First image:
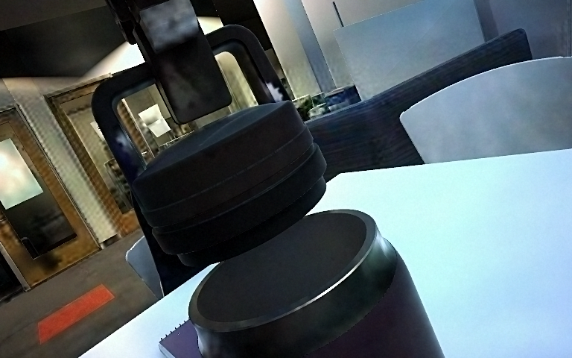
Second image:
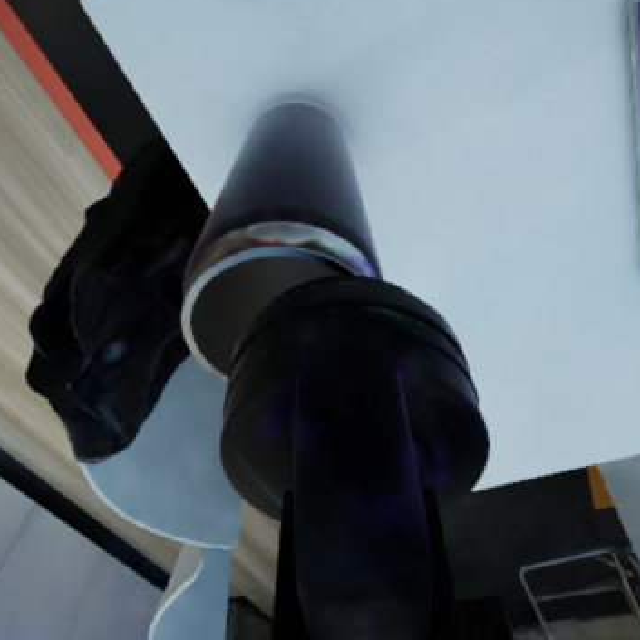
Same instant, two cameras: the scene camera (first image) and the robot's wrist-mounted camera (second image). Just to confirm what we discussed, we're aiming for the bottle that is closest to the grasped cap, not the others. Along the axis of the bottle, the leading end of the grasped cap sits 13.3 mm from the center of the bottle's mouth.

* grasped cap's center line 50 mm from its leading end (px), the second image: (357, 513)
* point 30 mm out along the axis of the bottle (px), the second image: (275, 399)
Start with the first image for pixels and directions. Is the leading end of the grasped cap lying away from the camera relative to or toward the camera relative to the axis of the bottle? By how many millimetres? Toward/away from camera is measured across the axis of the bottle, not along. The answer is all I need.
away, 23 mm
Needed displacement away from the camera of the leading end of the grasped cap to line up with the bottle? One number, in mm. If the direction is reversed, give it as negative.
-23
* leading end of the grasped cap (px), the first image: (253, 217)
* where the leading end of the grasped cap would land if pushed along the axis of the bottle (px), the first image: (266, 243)
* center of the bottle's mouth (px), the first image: (280, 259)
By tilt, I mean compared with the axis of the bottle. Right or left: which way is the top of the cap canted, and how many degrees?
Left, 2 degrees
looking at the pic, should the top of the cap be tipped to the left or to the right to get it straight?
right
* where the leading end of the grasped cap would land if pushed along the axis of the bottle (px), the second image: (341, 327)
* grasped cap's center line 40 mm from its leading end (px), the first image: (208, 134)
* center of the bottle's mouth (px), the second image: (281, 330)
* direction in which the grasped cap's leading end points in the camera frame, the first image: [0.44, 0.87, 0.23]
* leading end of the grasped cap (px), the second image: (344, 355)
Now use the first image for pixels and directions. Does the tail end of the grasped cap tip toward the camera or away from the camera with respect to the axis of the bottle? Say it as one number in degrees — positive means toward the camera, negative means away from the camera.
1
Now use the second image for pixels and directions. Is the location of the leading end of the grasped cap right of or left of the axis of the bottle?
right
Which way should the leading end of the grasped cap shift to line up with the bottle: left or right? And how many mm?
left, 23 mm
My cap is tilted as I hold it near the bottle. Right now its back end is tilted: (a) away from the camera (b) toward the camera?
b
